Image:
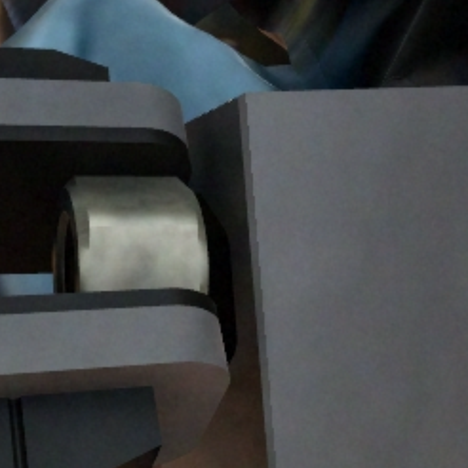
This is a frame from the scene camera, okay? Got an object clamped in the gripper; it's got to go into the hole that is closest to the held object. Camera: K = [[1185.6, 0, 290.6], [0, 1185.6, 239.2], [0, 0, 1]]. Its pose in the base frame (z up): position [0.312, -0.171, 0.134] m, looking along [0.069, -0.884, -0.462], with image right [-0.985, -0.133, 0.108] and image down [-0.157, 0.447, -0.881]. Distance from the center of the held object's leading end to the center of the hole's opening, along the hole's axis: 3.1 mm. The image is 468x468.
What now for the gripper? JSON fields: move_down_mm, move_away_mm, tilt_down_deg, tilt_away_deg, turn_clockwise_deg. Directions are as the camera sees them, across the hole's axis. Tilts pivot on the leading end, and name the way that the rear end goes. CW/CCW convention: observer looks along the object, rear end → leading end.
{"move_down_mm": 2.4, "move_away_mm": 5.1, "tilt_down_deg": 3, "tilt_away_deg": -1, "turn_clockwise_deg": 0}
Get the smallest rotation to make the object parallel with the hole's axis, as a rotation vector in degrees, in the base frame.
[-1, 2, 2]
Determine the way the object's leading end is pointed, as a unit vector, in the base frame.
[-0.90, -0.43, -0.04]
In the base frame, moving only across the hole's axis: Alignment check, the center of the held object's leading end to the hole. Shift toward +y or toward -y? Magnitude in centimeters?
0.27 cm -y
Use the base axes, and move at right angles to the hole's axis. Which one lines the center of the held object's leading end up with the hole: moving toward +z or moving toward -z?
-z
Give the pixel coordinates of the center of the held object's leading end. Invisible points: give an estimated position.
[186, 267]
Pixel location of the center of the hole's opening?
[205, 291]
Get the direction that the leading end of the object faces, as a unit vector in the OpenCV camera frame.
[0.94, -0.02, 0.34]
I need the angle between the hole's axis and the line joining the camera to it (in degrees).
74
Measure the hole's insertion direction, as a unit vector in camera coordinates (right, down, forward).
[0.93, -0.07, 0.35]
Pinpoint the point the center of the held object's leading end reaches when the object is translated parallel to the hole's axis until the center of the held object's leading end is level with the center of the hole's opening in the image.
[218, 264]
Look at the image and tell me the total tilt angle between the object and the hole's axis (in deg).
3
